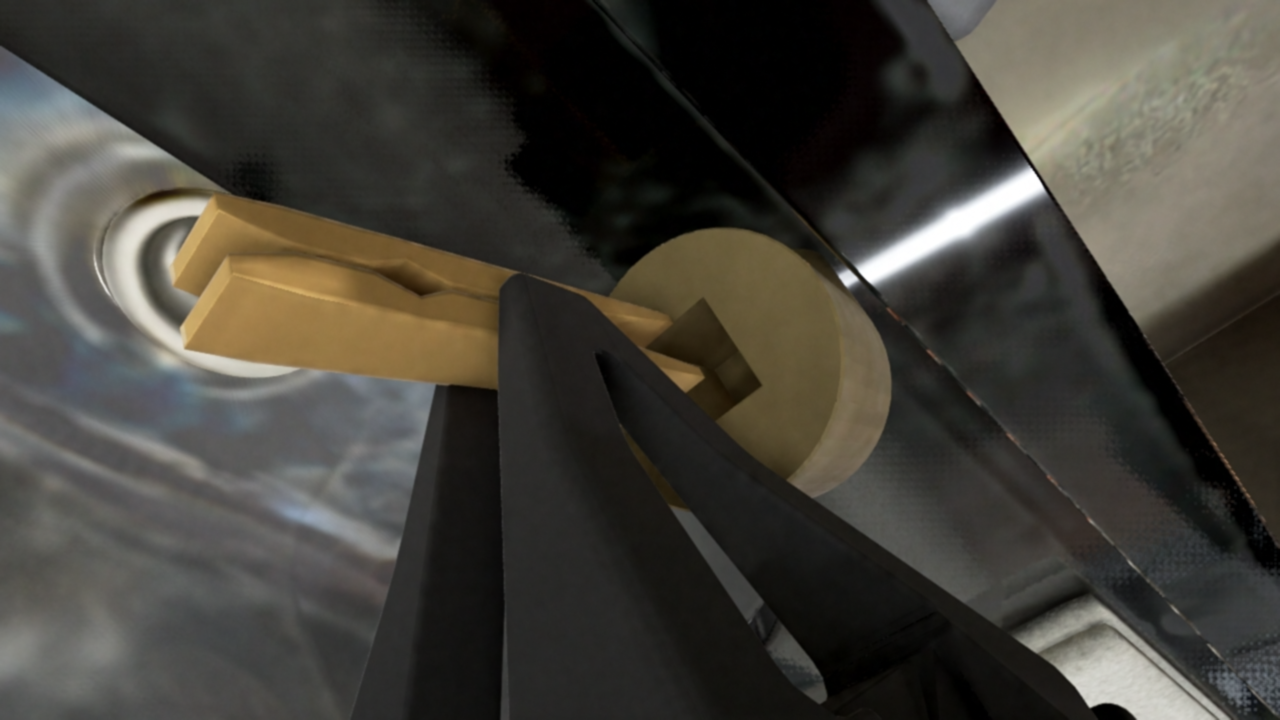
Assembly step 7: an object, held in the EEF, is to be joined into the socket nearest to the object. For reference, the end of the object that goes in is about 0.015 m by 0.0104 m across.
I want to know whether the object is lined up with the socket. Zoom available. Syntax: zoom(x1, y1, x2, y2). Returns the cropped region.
zoom(560, 180, 870, 490)
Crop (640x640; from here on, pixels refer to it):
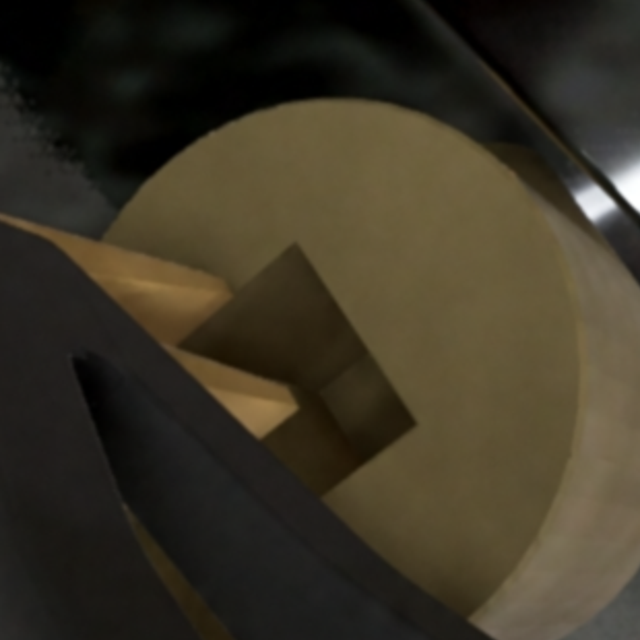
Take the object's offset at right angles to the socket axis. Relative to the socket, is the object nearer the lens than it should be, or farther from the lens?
Farther
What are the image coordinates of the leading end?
(218, 374)
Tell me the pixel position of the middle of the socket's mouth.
(285, 384)
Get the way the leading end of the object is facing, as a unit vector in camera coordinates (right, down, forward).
[0.57, 0.11, 0.81]
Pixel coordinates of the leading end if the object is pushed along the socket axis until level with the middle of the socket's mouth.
(225, 376)
